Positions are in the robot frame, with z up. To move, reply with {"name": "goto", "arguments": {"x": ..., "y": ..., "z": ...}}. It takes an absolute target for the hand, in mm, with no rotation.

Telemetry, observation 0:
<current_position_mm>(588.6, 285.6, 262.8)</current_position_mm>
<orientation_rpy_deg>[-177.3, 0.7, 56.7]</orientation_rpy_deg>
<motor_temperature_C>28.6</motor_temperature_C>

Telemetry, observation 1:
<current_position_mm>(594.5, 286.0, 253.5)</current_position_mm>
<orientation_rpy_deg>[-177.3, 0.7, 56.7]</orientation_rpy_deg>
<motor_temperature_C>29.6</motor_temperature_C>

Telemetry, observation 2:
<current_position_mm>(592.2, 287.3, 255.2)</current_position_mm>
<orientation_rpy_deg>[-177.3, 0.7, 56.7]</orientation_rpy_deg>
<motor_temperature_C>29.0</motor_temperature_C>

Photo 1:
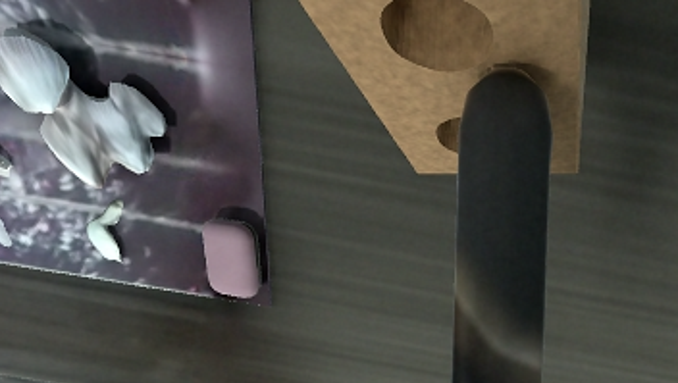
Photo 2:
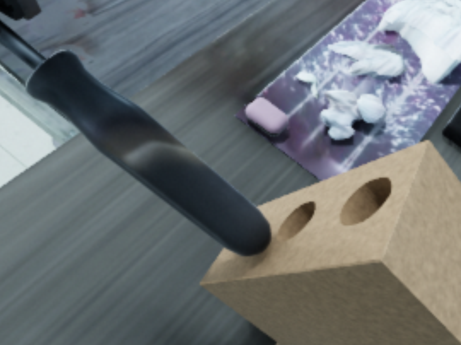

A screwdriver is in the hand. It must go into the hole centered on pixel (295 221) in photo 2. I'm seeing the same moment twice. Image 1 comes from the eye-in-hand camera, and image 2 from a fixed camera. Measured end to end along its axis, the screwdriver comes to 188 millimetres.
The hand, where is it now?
(592.2, 287.3, 255.2)
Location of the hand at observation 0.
(588.6, 285.6, 262.8)
